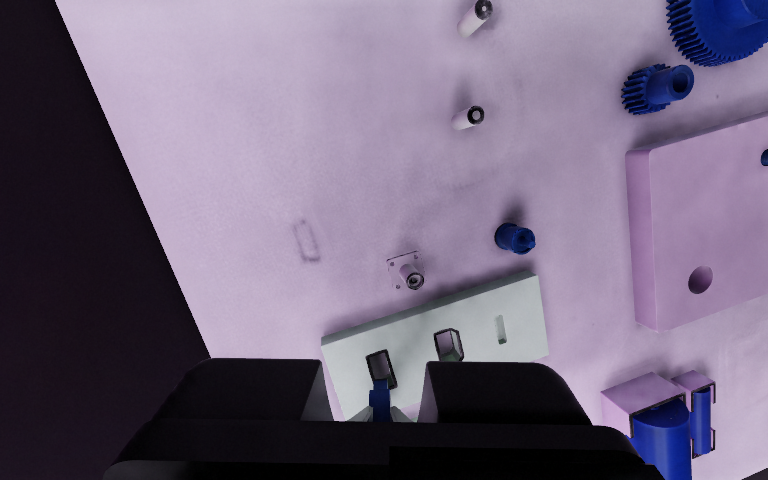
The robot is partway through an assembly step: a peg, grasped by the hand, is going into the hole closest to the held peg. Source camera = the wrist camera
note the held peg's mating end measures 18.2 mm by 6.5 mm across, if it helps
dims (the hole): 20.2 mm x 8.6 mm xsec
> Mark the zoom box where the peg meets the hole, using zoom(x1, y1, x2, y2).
zoom(320, 320, 440, 440)
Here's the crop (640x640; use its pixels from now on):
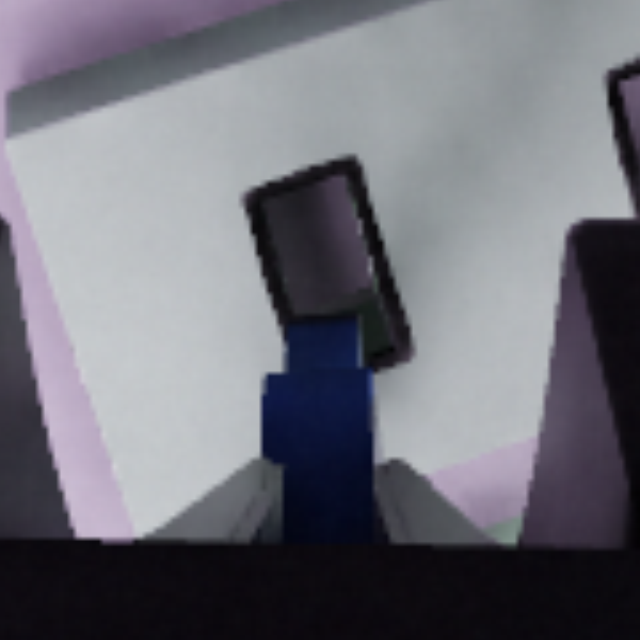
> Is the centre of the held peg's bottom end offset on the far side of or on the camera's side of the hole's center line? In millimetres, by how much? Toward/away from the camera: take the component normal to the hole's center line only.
Far side, 8.5 mm
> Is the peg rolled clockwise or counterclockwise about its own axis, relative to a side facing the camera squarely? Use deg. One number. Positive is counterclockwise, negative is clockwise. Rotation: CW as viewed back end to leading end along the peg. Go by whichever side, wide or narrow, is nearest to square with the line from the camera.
7.8
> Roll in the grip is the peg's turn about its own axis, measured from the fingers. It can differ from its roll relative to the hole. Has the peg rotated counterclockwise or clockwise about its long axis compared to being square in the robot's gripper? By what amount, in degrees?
Counterclockwise, 6.6°
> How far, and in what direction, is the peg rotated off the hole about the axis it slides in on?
7.8 degrees clockwise
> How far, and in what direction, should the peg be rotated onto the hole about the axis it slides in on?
7.8 degrees counterclockwise
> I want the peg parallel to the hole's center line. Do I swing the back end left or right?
Right
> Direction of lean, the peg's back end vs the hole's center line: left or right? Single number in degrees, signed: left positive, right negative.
12.5
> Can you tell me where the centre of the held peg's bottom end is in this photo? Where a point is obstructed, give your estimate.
(333, 396)
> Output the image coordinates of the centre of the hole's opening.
(329, 277)
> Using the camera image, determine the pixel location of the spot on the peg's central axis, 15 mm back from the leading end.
(329, 526)
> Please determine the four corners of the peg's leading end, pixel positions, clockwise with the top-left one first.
(287, 316), (357, 311), (378, 474), (309, 479)
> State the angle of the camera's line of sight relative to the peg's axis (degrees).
41.3°
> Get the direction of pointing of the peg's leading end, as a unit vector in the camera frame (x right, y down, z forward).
[0.02, -0.28, 0.96]
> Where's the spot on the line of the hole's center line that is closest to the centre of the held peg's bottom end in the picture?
(339, 310)
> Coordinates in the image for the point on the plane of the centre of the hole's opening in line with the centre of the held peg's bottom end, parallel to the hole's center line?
(323, 361)
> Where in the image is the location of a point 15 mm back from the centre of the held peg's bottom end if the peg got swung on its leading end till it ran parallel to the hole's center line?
(365, 513)
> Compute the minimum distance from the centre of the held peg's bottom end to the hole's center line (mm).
8.9 mm
